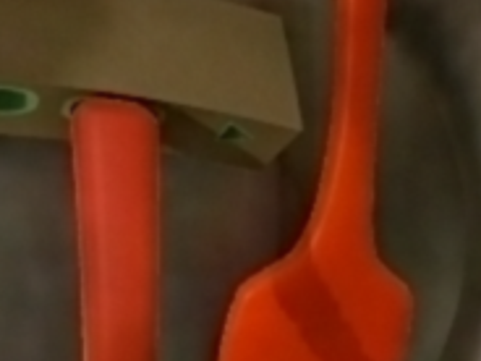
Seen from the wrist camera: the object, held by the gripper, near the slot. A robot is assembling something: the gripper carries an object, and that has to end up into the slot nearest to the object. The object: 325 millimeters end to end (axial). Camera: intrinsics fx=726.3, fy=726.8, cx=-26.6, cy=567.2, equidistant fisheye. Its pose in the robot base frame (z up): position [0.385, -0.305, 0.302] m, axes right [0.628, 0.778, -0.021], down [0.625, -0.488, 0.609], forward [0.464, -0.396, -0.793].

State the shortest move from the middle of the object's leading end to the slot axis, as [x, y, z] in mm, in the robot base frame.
[4.1, -1.7, -6.0]
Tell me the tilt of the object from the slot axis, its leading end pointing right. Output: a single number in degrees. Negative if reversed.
1
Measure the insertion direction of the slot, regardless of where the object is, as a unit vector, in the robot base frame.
[-0.63, 0.51, -0.58]
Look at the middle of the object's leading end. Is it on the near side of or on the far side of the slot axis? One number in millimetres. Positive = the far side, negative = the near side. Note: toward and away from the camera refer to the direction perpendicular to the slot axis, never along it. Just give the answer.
-7.5
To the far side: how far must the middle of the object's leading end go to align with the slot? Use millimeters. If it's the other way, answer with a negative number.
7.5
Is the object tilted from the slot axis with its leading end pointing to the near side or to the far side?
Near side
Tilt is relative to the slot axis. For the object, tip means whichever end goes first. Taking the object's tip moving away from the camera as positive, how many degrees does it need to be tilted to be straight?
7°
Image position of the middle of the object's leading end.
(113, 103)
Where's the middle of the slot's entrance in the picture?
(114, 113)
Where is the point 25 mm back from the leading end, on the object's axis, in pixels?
(117, 199)
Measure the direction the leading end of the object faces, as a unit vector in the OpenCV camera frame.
[0.01, -0.99, -0.15]
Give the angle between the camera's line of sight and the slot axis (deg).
56
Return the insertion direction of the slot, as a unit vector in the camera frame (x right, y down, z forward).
[0.02, -1.00, -0.04]
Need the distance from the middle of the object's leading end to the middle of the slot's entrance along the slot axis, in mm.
2.3
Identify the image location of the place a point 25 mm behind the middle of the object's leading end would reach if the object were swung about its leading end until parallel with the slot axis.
(119, 194)
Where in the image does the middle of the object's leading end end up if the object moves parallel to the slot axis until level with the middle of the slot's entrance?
(113, 96)
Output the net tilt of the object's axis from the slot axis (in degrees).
7
